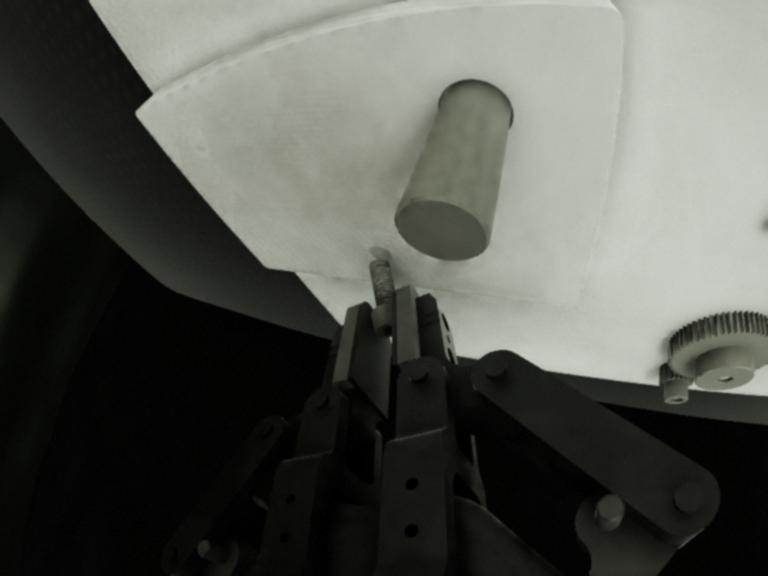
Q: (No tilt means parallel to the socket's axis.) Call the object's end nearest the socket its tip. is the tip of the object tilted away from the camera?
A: yes
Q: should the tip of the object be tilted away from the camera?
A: no
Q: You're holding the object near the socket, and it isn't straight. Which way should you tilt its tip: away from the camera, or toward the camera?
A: toward
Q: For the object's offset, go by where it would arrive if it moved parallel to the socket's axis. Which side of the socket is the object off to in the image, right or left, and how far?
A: Right, 1 mm
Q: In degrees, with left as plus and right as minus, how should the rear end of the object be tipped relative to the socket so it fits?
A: +26.8°
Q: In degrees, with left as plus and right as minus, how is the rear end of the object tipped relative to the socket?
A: -26.8°
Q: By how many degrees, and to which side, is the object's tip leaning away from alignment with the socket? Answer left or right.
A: 26.8 degrees, left
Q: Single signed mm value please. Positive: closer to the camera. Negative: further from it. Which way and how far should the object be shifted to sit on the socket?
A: 3
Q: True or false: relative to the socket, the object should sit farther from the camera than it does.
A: False
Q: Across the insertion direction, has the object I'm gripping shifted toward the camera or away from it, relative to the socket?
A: It has shifted away from the camera.
